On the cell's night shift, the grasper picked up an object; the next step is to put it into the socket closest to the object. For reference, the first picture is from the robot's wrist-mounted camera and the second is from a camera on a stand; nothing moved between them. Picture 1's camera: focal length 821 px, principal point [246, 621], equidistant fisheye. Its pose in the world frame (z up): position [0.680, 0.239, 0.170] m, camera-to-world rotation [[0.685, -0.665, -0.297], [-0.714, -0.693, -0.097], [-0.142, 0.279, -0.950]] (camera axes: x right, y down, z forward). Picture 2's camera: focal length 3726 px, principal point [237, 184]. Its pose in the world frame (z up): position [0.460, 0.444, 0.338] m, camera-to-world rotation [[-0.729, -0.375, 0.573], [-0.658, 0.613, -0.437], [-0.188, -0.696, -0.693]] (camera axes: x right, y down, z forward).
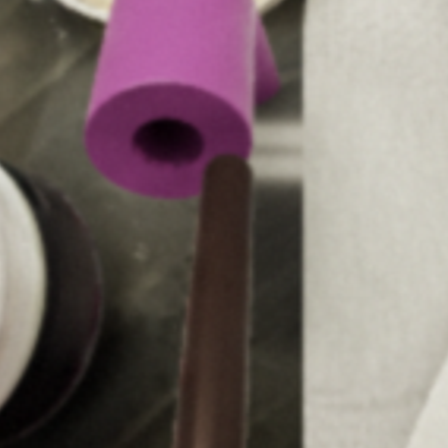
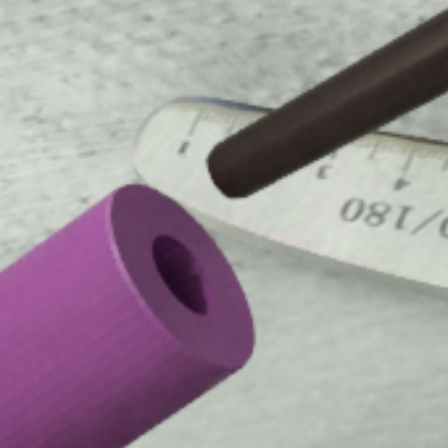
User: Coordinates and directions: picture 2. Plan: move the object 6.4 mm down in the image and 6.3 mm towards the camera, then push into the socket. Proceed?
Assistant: No. Tilt the object's tail end 6° up in the image, pivoting on its leading end. Then make that move, and guide it straight in.
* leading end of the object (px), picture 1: [229, 163]
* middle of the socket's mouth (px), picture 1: [167, 144]
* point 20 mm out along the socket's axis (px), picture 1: [157, 250]
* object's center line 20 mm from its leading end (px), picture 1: [219, 288]
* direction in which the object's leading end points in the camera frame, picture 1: [0.05, -0.99, 0.15]
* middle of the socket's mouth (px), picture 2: [183, 275]
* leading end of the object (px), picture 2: [216, 179]
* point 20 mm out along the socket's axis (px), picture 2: [327, 175]
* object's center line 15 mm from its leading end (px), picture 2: [331, 115]
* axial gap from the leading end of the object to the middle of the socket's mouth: 6.7 mm
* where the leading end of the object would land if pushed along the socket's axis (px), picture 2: [170, 212]
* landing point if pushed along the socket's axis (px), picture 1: [230, 130]
